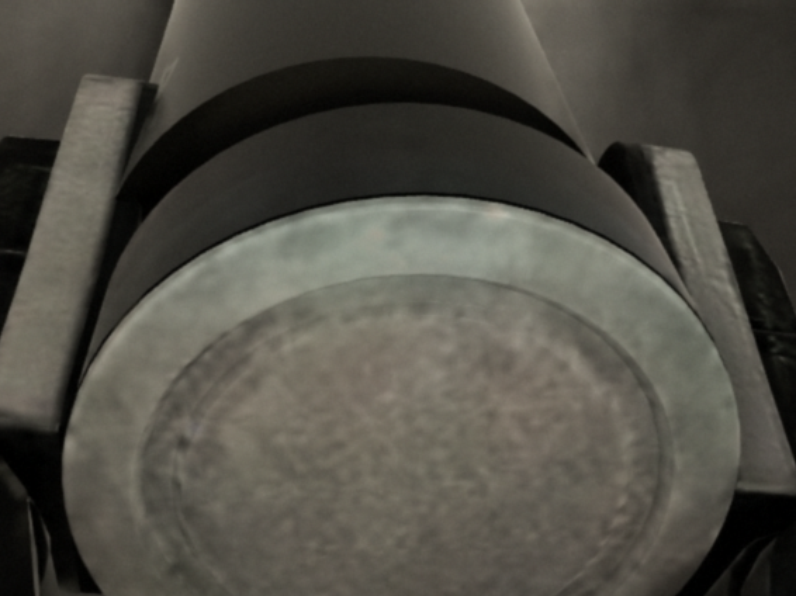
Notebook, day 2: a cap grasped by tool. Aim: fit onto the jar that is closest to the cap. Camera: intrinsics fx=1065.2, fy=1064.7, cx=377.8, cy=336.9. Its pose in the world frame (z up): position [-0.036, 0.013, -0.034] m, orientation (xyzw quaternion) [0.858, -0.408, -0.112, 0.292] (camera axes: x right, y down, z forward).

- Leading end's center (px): [392, 377]
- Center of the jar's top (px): [363, 310]
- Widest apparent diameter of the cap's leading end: 585 px
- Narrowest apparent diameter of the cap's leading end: 472 px
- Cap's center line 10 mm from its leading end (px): [402, 474]
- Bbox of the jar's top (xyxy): [93, 56, 625, 498]
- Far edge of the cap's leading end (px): [406, 578]
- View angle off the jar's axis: 34.9°
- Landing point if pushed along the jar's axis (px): [385, 307]
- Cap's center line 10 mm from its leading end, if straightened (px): [401, 477]
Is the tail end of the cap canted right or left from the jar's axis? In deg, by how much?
Right, 0.5°
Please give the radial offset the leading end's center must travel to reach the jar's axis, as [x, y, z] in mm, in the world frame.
[-1.3, 1.2, 0.0]
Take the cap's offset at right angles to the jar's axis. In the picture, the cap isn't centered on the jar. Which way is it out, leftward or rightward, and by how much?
Rightward, 2 mm
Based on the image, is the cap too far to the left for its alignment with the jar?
No
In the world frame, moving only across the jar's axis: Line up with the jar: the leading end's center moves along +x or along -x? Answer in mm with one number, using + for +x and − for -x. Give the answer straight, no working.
-1
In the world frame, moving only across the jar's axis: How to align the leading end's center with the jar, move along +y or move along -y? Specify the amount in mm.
+y, 1 mm
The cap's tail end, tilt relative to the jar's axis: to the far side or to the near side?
Near side
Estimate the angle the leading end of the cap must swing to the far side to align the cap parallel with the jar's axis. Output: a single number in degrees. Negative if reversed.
-1.7
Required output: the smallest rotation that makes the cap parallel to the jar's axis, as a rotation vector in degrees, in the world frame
[1, -2, 0]
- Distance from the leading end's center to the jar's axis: 2 mm
